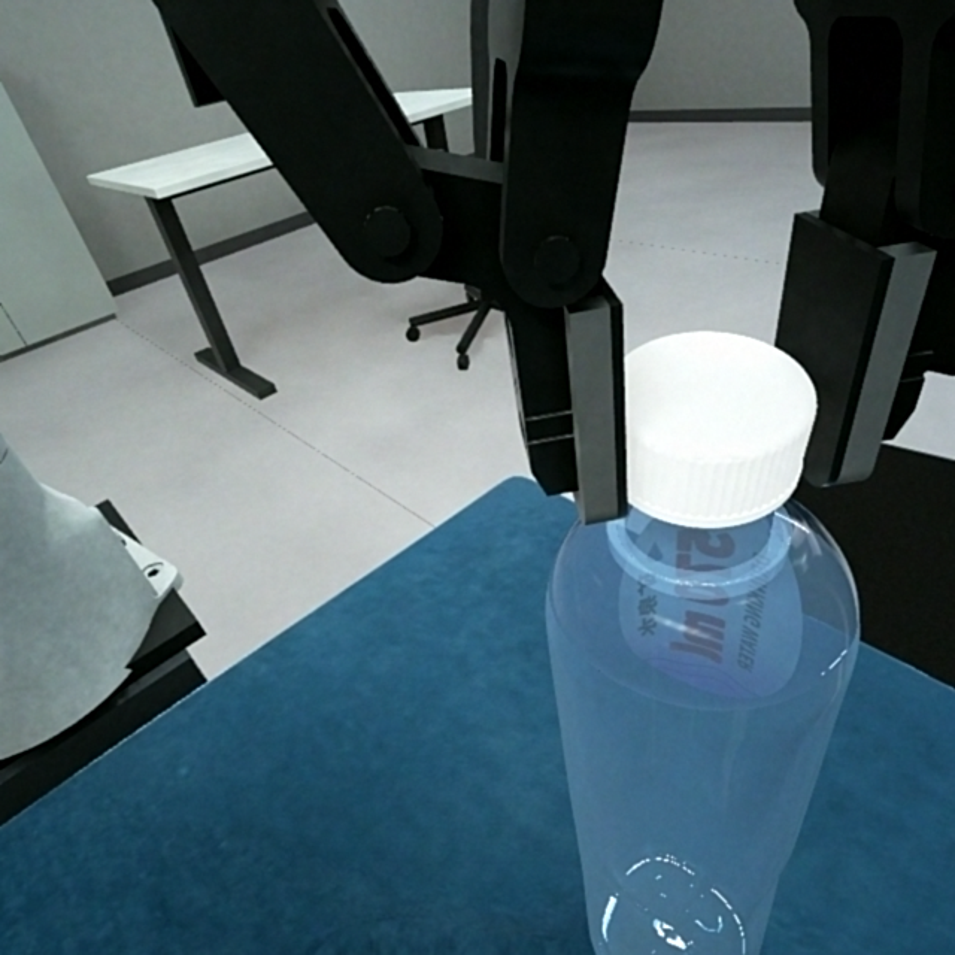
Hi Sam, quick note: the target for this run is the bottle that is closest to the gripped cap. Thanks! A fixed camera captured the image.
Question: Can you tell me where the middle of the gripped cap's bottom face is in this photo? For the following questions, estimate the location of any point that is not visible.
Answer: (697, 455)

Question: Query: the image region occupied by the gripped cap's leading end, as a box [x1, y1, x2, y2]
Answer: [601, 394, 800, 528]

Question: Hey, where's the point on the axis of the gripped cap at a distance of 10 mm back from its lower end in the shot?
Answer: (703, 410)

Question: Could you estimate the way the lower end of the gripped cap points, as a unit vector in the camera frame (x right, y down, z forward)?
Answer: [0.15, 0.68, 0.72]

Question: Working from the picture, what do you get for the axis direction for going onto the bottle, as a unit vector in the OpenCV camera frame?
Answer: [0.15, 0.79, 0.60]

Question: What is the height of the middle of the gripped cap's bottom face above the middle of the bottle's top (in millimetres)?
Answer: 12.8

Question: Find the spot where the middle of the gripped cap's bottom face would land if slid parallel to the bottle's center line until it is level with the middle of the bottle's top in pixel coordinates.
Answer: (693, 511)

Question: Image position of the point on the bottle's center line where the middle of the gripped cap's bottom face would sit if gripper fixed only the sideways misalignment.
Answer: (699, 462)

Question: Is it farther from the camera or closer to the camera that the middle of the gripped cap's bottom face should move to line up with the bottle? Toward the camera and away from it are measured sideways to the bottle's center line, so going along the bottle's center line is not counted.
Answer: closer

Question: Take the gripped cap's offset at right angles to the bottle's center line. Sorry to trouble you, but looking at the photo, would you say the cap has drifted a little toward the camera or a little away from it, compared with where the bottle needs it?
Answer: away

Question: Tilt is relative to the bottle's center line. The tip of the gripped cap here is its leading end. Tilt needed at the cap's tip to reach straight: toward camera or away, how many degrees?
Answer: Toward, 9°

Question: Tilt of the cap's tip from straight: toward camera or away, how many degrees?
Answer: Away, 9°
